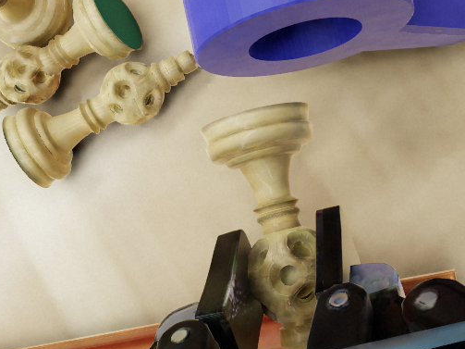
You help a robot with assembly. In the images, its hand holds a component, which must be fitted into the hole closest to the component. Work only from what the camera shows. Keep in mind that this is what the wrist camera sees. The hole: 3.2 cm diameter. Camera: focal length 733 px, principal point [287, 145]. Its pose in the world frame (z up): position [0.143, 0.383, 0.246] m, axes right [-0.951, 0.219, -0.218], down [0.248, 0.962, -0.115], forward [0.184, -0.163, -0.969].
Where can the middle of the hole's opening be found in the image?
[305, 40]
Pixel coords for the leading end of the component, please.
[254, 119]
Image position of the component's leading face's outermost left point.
[200, 132]
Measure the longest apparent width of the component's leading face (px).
112
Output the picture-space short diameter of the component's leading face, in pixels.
20
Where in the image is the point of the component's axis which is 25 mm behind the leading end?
[276, 206]
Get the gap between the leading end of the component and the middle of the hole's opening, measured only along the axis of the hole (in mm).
17.1
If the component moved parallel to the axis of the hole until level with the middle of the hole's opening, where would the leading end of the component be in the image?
[241, 61]
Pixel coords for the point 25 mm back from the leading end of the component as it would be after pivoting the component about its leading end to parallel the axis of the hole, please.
[274, 206]
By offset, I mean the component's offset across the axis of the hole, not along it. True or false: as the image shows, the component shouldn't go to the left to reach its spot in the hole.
True
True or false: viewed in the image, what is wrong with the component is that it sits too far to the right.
False
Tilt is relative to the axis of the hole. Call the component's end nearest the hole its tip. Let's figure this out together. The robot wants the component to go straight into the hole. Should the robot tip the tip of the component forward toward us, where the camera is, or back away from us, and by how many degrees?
Back away from us, 1.9 degrees.
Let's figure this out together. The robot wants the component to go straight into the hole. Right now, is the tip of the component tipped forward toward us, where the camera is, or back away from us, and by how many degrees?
Forward toward us, 1.9 degrees.
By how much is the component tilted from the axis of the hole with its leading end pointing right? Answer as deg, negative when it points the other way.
-1.2
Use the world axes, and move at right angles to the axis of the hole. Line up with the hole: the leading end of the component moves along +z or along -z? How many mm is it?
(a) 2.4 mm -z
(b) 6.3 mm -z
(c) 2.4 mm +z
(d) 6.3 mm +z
c
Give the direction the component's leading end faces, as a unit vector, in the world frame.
[0.02, -1.00, 0.04]
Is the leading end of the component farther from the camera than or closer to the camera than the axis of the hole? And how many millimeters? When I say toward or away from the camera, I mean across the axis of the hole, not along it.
5.8 mm farther
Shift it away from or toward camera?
Toward
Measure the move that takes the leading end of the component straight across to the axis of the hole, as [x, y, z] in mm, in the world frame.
[-19.3, 0.0, 2.4]
